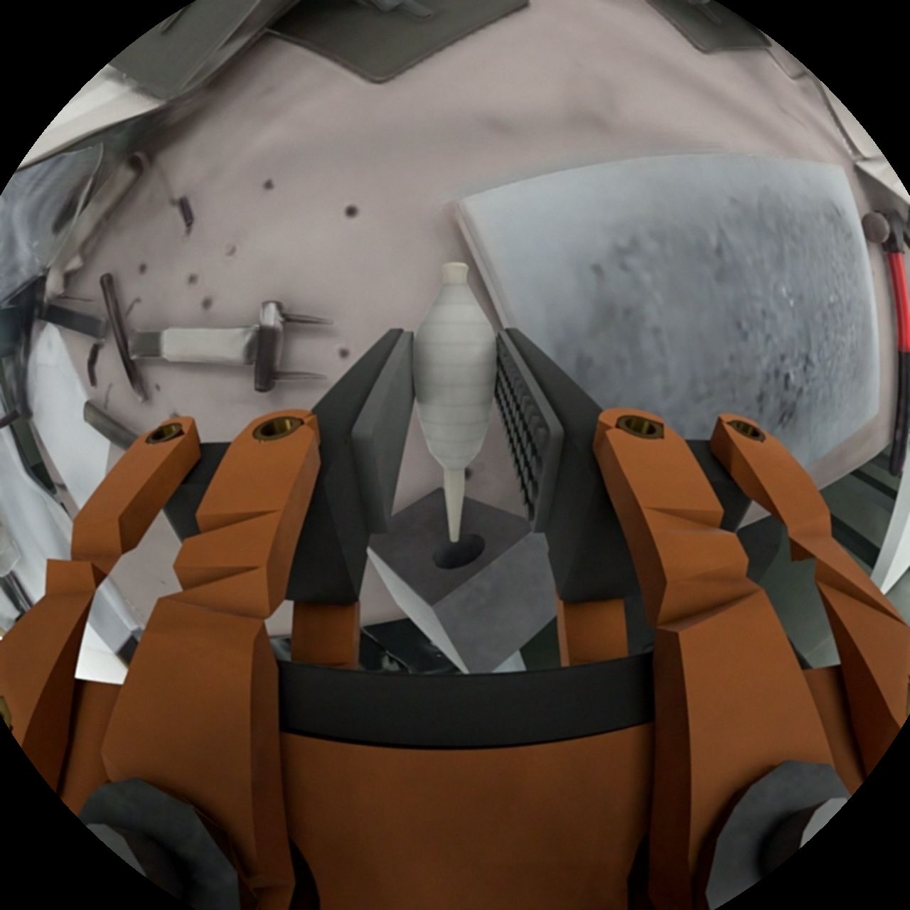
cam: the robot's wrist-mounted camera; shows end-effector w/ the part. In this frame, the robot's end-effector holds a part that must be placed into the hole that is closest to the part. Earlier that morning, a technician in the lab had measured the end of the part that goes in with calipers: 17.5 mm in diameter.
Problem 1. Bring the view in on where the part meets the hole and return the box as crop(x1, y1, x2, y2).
crop(280, 360, 560, 640)
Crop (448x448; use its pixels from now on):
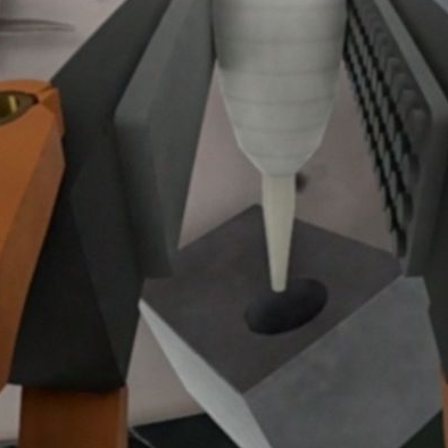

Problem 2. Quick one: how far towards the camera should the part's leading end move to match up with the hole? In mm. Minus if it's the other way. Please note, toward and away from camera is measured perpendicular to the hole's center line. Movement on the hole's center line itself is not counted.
0.8

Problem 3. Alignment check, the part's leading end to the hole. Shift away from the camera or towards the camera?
towards

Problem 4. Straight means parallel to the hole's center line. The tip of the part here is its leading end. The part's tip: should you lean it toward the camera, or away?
toward

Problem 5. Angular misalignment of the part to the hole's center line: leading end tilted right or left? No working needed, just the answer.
left
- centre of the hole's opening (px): [285, 305]
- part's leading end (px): [278, 287]
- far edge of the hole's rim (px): [276, 284]
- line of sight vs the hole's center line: 57°
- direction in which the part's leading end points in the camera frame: [0.00, 0.93, 0.36]
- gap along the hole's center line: 4.4 mm
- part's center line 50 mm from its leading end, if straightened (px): [191, 76]
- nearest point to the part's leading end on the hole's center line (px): [278, 289]
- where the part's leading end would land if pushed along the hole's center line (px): [285, 303]
